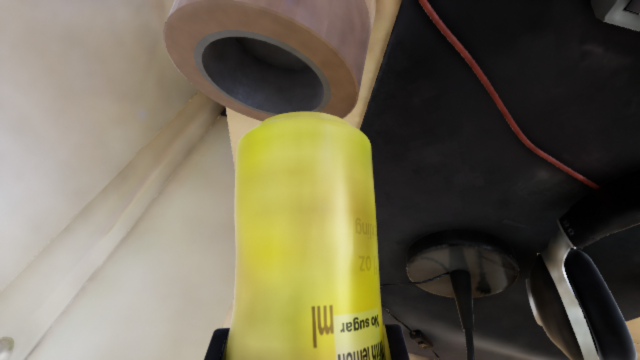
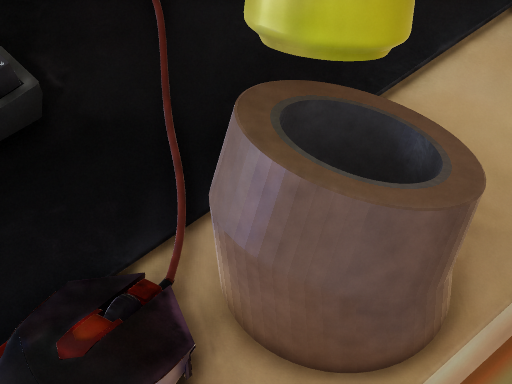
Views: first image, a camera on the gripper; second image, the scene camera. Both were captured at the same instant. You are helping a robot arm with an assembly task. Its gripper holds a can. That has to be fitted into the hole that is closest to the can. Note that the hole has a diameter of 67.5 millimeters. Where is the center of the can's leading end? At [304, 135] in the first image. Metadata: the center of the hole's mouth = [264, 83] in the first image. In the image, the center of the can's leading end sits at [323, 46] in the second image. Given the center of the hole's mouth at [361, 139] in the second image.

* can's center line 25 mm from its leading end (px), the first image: [305, 182]
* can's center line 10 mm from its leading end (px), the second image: [326, 21]
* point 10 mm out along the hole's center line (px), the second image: [369, 117]
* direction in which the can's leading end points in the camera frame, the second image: [-0.11, 0.94, 0.32]
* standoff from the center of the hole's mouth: 27.1 mm
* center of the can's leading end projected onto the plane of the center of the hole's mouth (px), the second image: [304, 107]
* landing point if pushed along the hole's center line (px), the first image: [315, 89]
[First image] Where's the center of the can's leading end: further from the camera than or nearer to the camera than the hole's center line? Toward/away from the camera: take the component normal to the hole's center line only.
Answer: nearer
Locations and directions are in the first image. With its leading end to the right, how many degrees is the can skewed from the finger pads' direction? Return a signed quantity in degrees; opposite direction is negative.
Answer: 1
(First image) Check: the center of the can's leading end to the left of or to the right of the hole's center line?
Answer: right
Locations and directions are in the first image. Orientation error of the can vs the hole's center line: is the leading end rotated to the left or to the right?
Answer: left
